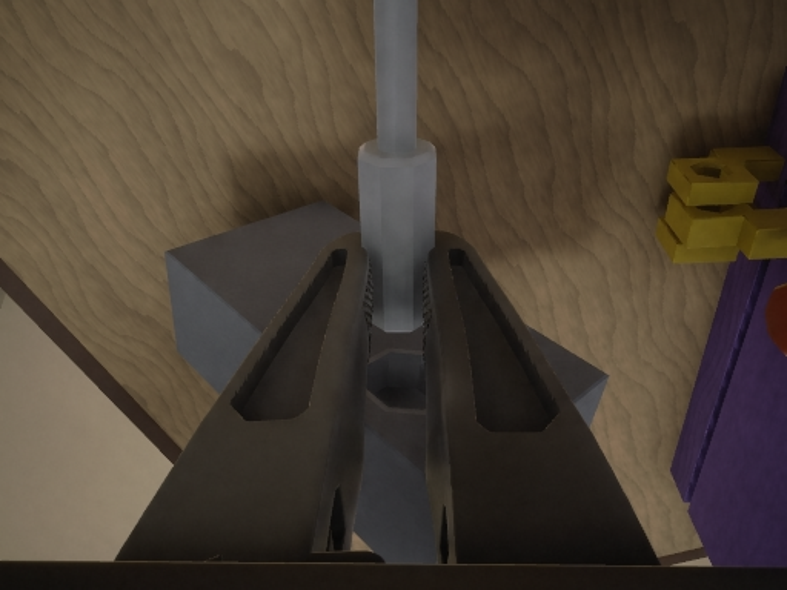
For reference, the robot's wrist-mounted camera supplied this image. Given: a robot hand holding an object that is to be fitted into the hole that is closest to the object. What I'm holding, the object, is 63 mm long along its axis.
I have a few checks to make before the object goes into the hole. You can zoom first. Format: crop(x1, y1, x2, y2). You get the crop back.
crop(160, 50, 650, 540)
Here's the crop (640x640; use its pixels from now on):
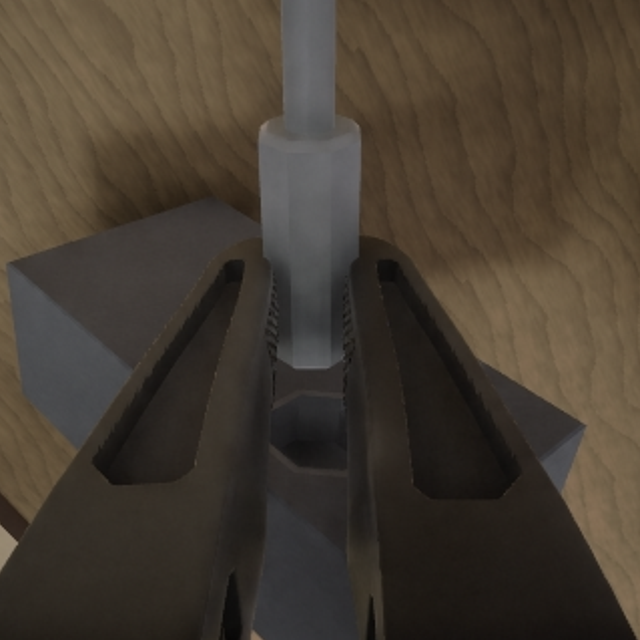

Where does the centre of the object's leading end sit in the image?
[312, 347]

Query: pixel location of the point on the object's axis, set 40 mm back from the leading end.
[308, 55]

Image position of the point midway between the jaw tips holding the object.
[311, 275]

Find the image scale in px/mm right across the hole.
6.4

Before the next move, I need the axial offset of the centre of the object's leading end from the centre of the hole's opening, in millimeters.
20.0 mm

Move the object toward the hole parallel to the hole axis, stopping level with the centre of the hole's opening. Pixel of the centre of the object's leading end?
[299, 452]

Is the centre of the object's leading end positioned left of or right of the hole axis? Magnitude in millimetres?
left, 2.9 mm

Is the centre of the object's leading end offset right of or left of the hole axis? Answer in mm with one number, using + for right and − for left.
-2.9

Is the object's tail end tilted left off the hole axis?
yes

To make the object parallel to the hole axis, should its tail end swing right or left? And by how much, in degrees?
right, 6 deg

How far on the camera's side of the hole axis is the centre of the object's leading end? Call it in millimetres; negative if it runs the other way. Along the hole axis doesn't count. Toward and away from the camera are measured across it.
5.5

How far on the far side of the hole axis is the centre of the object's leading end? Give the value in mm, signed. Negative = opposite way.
-5.5
